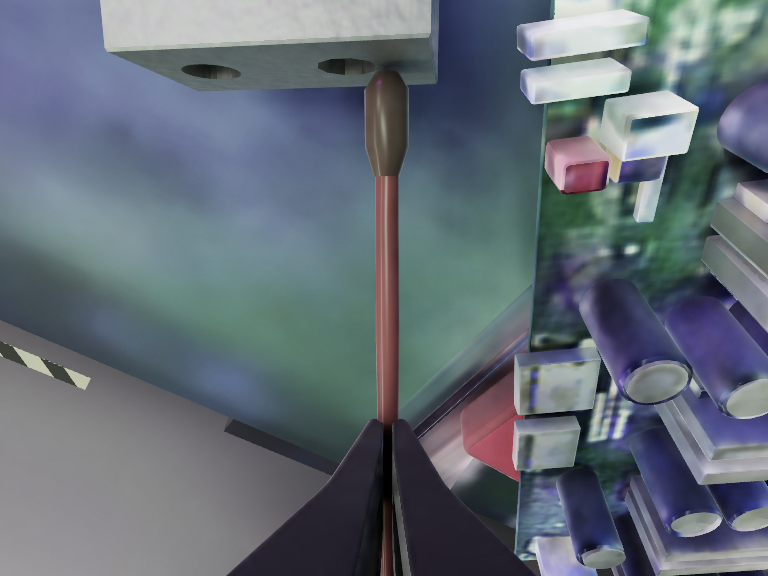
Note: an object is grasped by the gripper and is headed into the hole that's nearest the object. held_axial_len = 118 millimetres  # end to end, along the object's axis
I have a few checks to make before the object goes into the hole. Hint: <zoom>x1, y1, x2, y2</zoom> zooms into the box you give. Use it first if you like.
<zoom>260, 20, 520, 280</zoom>
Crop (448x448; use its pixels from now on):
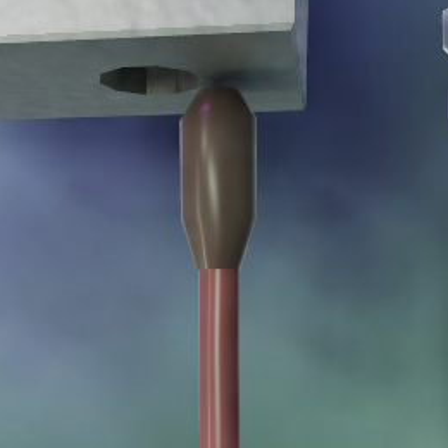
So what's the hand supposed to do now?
Move the object 7.7 mm to the left. Then push it straight in.
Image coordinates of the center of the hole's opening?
(150, 81)
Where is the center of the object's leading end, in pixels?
(217, 92)
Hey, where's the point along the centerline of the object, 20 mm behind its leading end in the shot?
(218, 270)
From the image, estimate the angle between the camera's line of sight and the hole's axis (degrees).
75.7 deg
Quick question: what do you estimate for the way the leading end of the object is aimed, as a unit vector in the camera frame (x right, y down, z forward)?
[-0.01, -0.98, -0.17]
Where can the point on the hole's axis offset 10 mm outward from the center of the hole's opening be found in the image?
(151, 171)
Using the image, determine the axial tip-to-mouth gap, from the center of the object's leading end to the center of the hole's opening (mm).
1.3 mm
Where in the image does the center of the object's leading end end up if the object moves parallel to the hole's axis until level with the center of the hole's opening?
(217, 80)
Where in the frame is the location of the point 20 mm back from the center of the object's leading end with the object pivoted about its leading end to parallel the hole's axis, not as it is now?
(217, 270)
